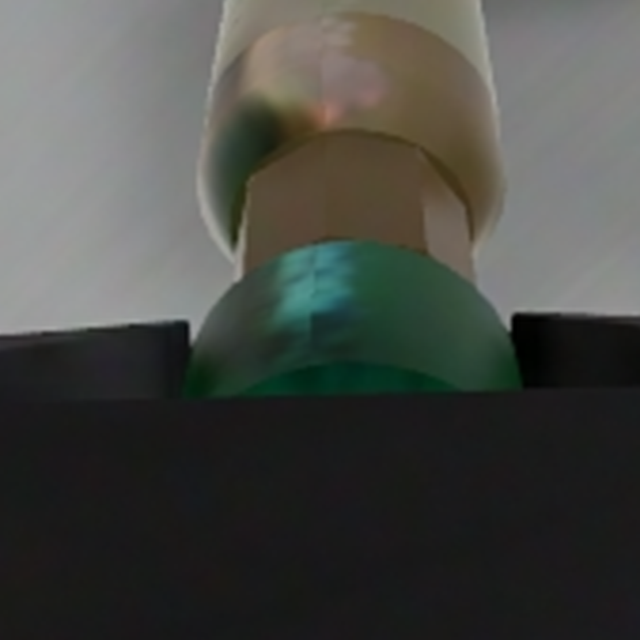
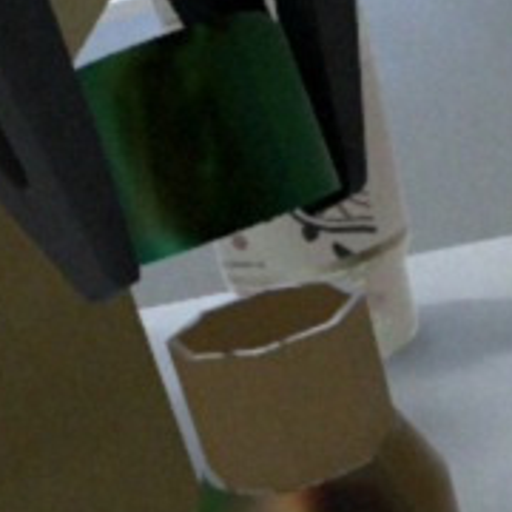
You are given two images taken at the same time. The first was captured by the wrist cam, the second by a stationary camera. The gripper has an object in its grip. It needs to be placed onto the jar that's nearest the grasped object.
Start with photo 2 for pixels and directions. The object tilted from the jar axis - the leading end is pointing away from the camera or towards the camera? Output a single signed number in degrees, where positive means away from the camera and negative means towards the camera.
-9
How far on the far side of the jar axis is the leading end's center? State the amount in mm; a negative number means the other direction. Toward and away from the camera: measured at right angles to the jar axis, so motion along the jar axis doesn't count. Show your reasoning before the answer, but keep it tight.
Photo 2: leading end at [224, 229], jar at [263, 316]
Photo 1: leading end at [354, 387], jar at [352, 337]
Let g be the gap along the axis, d the offset away from photo 2's camera, and s the offset to the right in photo 2
s ≈ -1.6 mm
In photo 2 it looks 12.0 mm out along the axis: 0.96 g + 0.29 d = 12.0
In photo 1 it looks 4.7 mm out along the axis: 0.65 g - 0.68 d + 0.34 s = 4.7
Solving: g = 11.5 mm, d = 3.3 mm
=> 3.3
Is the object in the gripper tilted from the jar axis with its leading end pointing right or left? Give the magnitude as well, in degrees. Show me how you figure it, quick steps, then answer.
Leading end at [224, 229]
20 mm back along its center line: [164, 74]
If it were straight, that would be at [175, 71]
The difference has a component of 11.9 px left
At about 8.19 px/mm, that's 11.9 / 8.19 = 1.5 mm
Its back end leans asin(1.5 / 20) = 4° that way, so its leading end points right
=> right, 4 deg
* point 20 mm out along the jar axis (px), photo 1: [356, 481]
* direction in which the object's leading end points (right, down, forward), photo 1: [-0.04, -0.29, 0.95]
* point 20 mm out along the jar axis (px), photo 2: [217, 165]
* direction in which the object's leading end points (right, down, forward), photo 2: [0.33, 0.90, 0.28]
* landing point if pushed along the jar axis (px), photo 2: [249, 312]
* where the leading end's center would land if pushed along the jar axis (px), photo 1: [352, 309]
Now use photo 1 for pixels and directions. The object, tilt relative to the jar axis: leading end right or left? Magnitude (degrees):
0 deg
